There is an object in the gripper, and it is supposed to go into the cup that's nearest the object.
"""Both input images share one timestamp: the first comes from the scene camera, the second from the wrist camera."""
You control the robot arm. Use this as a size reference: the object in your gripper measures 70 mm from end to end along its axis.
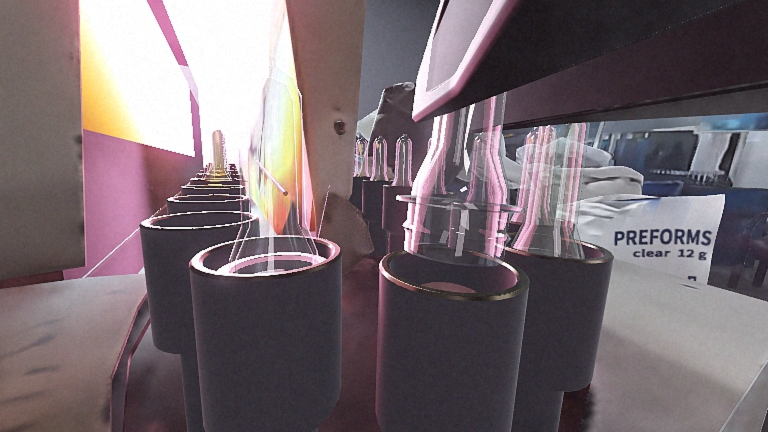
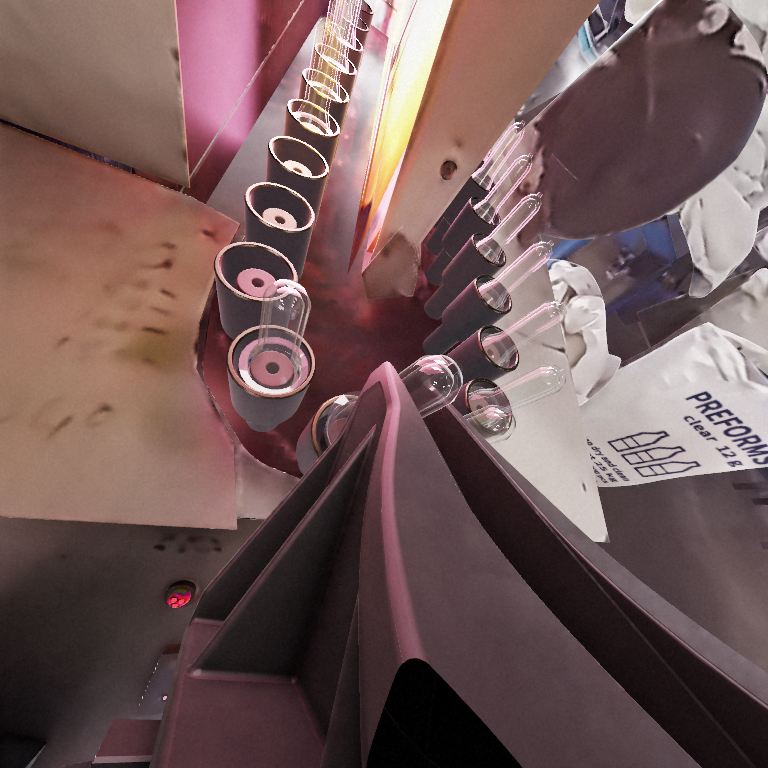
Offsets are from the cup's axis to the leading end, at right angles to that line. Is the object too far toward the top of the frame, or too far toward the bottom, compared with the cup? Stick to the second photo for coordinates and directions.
Too far toward the bottom

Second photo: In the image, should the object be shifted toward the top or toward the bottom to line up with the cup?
Toward the top

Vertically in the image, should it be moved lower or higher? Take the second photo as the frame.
Higher

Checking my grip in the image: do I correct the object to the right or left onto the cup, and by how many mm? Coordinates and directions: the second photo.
Right, 2 mm

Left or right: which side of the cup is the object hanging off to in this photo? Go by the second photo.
left

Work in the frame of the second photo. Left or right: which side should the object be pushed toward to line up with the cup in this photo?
right

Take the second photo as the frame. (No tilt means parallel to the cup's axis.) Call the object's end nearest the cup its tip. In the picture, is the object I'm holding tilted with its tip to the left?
Yes

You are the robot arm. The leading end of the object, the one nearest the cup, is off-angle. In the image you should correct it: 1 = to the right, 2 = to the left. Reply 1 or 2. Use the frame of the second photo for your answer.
1

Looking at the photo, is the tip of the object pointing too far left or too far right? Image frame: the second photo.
It's pointing too far left.
